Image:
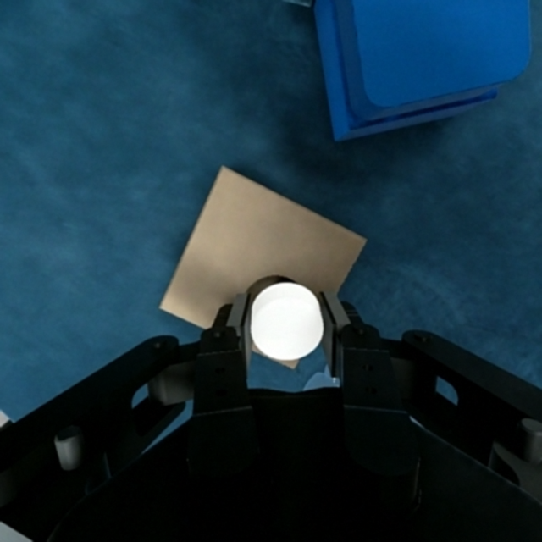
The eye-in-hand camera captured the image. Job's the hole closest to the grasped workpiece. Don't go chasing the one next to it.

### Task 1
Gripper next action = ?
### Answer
Tilt the grasped workpiece's rear end 10° closer to the camera, pivoting on its leading end. Move the grasped workpiece 4.8 mm left. Then push it straight in.
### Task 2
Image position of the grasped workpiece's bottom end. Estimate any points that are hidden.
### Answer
[285, 313]
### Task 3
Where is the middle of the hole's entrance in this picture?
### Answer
[275, 308]
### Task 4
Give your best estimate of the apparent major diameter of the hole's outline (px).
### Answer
68 px
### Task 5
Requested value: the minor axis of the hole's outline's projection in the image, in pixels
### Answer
64 px
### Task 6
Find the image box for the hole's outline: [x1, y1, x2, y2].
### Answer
[241, 275, 309, 339]
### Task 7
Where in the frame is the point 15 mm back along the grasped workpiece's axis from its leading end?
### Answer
[287, 331]
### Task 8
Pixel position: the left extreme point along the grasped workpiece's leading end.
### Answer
[251, 316]
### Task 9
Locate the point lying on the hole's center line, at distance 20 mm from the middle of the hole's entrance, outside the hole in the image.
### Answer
[275, 323]
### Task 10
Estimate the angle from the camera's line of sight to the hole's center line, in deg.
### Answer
19°
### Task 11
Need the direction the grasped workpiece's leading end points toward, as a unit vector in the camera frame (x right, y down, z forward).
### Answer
[0.00, -0.39, 0.92]
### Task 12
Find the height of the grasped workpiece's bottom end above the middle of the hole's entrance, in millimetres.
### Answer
9.2 mm
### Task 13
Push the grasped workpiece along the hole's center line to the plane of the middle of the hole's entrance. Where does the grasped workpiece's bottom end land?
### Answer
[285, 307]
